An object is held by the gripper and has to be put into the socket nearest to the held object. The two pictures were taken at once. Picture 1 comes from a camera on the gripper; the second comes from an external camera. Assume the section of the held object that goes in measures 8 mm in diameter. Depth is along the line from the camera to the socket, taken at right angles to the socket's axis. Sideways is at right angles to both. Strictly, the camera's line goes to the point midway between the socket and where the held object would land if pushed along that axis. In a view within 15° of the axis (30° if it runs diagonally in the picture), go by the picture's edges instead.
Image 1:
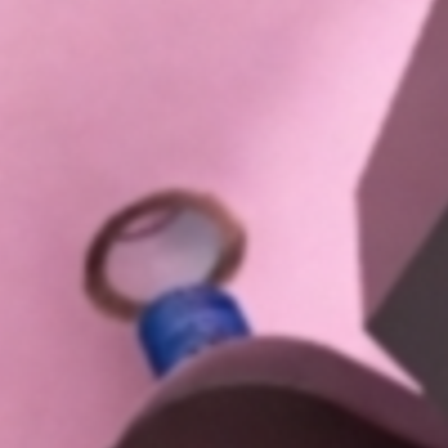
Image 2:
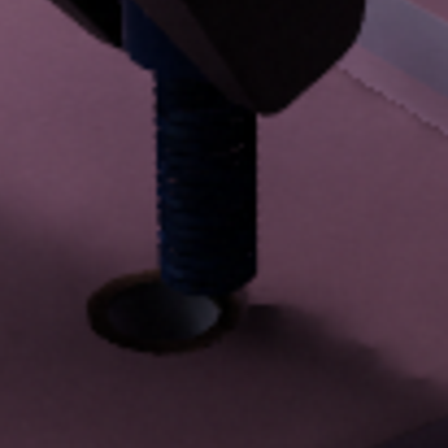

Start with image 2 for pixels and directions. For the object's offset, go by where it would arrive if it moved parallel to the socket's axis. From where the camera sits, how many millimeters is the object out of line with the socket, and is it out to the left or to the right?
4 mm, to the right
